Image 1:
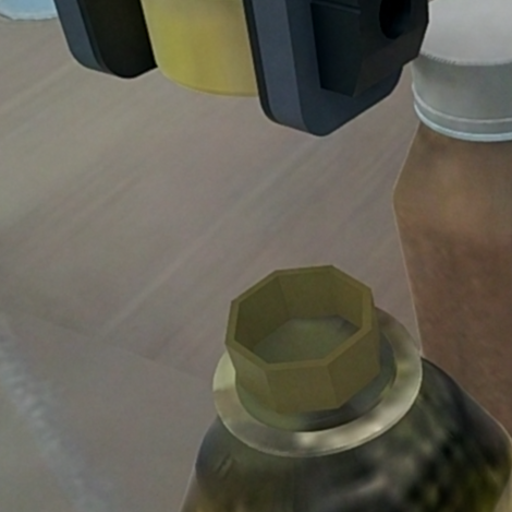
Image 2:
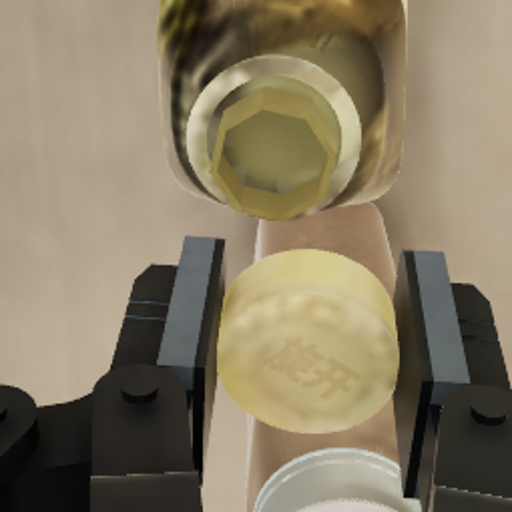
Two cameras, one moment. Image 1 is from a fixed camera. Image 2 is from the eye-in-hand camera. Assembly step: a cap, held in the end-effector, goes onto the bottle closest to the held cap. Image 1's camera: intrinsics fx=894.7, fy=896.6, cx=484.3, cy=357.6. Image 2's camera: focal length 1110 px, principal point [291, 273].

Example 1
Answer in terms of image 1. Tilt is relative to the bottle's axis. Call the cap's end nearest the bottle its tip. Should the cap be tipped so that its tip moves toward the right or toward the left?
Its tip should move toward the right.
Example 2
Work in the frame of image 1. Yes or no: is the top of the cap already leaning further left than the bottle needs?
no
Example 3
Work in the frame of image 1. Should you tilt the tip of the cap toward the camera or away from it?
away
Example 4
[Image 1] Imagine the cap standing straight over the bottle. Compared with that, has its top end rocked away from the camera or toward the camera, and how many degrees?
Away from the camera, 6 degrees.
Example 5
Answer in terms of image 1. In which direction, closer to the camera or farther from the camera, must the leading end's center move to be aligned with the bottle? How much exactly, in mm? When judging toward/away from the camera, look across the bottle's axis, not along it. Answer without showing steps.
closer, 15.5 mm
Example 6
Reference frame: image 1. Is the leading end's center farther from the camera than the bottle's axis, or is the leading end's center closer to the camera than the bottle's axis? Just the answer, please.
farther
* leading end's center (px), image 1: [264, 57]
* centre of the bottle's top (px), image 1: [299, 314]
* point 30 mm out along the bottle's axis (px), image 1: [256, 158]
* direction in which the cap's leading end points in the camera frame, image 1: [-0.02, 0.76, 0.65]
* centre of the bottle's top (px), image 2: [272, 163]
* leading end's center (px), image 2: [306, 318]
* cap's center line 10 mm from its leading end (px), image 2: [305, 354]
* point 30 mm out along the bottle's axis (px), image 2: [263, 226]
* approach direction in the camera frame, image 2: [0.04, -0.44, 0.90]
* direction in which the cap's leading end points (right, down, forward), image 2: [0.04, -0.56, 0.83]
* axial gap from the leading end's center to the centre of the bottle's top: 36.0 mm
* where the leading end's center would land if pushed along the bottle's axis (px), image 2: [310, 232]
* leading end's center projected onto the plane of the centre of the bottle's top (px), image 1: [311, 249]
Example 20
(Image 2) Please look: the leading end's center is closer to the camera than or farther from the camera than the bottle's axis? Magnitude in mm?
farther, 13.6 mm
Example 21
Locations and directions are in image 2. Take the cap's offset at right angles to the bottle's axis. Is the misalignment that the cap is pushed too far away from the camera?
Yes
